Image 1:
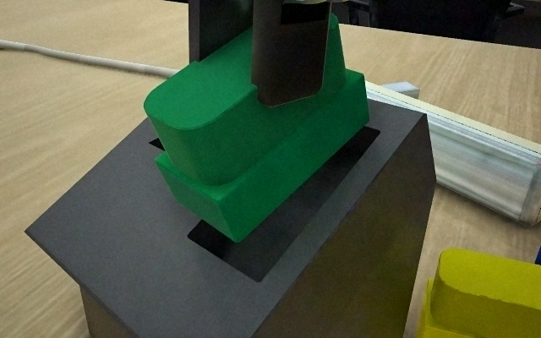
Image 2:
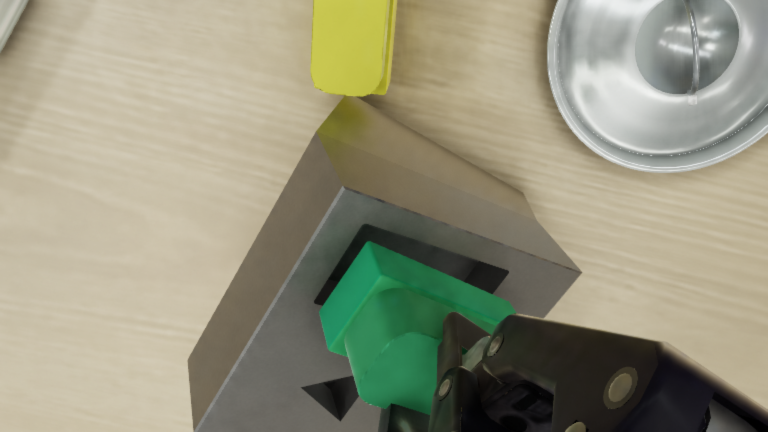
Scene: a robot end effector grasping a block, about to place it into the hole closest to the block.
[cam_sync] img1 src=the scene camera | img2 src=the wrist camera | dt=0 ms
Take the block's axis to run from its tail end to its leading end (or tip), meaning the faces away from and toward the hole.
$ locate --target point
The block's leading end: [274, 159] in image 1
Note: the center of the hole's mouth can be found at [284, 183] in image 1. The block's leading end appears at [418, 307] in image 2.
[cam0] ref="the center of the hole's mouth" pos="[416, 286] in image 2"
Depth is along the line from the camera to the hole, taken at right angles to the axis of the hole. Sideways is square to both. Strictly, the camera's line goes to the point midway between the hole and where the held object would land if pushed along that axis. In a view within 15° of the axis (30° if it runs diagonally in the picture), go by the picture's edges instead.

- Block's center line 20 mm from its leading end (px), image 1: [259, 111]
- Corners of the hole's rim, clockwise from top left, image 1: [304, 107], [382, 131], [259, 284], [185, 236]
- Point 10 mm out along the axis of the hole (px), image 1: [275, 164]
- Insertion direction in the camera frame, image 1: [0.33, 0.65, 0.69]
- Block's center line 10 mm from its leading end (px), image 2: [427, 326]
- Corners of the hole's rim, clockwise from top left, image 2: [363, 222], [510, 271], [458, 337], [312, 303]
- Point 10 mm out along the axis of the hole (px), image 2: [426, 305]
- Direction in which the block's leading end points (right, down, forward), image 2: [-0.24, -0.50, 0.83]
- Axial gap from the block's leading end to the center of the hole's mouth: 10 mm
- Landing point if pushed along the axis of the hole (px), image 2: [409, 289]
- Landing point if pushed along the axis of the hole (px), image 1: [283, 177]
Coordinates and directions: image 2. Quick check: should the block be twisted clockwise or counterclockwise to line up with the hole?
counterclockwise
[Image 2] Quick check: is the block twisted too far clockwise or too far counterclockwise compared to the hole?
clockwise
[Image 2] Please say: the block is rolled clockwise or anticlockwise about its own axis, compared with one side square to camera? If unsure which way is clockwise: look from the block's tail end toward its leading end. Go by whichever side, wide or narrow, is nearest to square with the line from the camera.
Anticlockwise
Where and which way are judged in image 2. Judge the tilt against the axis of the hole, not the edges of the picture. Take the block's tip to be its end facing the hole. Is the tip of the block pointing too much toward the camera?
No
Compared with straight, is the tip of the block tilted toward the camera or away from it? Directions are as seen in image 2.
The tip is tilted 6° away from the camera.
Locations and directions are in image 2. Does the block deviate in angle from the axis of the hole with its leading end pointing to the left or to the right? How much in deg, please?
2° right
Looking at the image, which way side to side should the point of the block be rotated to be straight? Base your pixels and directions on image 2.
Left
